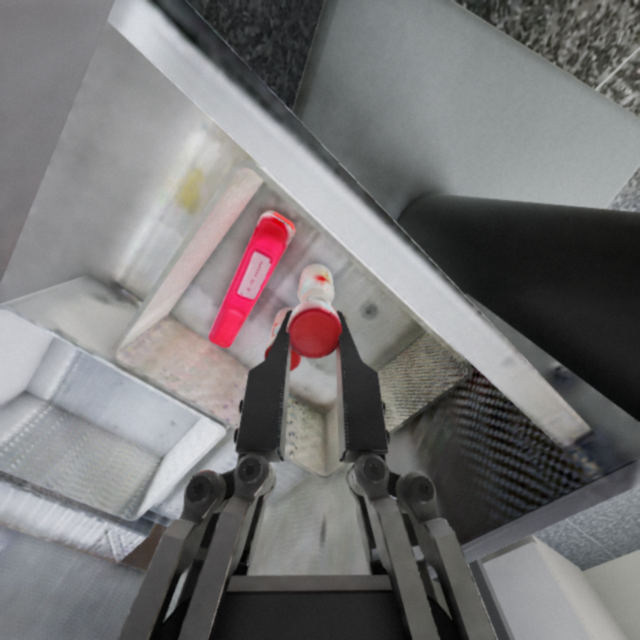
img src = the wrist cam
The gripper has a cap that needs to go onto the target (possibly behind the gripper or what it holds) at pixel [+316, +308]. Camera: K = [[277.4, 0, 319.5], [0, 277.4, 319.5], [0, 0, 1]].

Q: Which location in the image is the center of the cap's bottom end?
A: (314, 324)
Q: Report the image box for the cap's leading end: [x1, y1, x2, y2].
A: [288, 299, 339, 347]
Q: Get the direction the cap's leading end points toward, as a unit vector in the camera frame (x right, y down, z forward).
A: [-0.02, -0.30, 0.95]
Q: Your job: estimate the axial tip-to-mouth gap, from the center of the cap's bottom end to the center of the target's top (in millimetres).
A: 34 mm
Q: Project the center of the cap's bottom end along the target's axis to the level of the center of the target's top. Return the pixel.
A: (315, 296)
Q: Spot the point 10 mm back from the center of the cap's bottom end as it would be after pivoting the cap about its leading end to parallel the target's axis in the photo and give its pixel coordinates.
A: (314, 335)
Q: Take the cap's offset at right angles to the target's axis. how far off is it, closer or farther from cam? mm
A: closer, 7 mm
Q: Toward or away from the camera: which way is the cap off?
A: Toward the camera
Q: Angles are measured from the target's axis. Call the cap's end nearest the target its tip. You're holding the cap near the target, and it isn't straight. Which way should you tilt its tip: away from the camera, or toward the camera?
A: toward
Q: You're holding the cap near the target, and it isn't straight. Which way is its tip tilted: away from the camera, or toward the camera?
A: away
